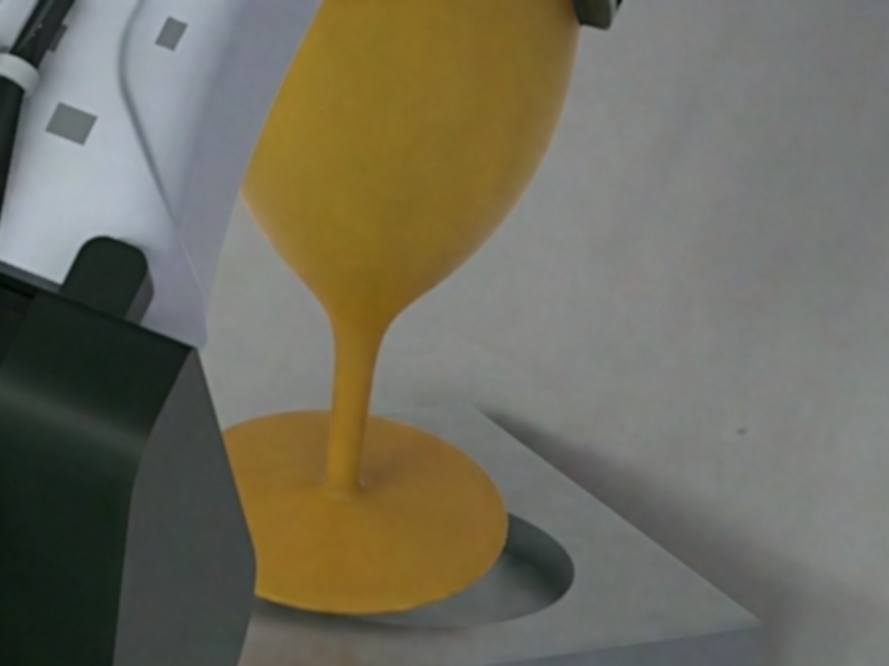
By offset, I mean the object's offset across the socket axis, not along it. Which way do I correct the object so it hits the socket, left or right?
right
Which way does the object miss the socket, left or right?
left
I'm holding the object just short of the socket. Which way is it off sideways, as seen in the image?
Left.
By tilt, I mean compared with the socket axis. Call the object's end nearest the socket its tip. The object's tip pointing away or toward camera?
away
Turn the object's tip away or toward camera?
toward
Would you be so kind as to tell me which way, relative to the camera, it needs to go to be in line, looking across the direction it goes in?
Away from the camera
